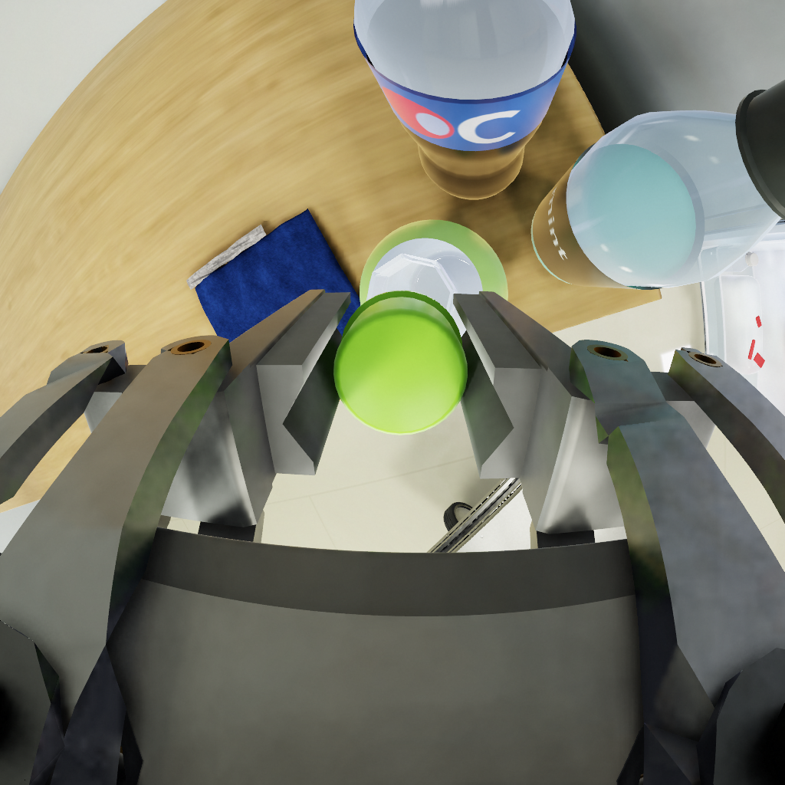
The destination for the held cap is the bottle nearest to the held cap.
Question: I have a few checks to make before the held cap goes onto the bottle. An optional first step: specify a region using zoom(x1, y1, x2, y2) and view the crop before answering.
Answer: zoom(290, 220, 550, 480)
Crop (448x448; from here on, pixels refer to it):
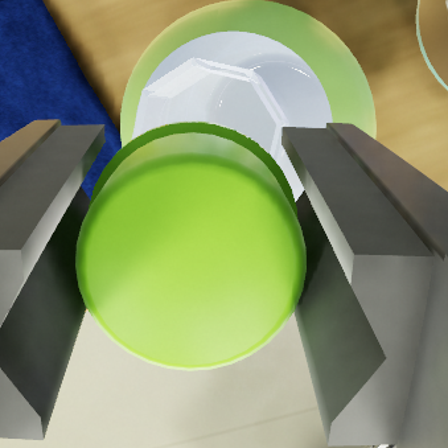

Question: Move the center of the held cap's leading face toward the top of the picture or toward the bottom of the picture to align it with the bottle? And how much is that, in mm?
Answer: up, 14 mm

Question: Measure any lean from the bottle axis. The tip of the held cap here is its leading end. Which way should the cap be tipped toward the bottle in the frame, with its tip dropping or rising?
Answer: dropping

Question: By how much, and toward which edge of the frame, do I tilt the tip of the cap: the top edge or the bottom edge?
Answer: 5° toward the bottom edge

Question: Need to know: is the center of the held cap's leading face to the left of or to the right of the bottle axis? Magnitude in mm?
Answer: 0 mm
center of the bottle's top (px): [206, 135]
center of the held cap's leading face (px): [192, 224]
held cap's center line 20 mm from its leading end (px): [190, 264]
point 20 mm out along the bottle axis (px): [183, 140]
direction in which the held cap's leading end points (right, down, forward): [0.04, -0.37, 0.93]
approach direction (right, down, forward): [0.20, -0.27, 0.94]

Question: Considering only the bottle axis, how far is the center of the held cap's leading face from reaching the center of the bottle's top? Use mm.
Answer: Can't tell exactly from nearly end-on: roughly 0 to 12 mm. A side view would help.
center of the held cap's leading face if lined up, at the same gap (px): [195, 137]
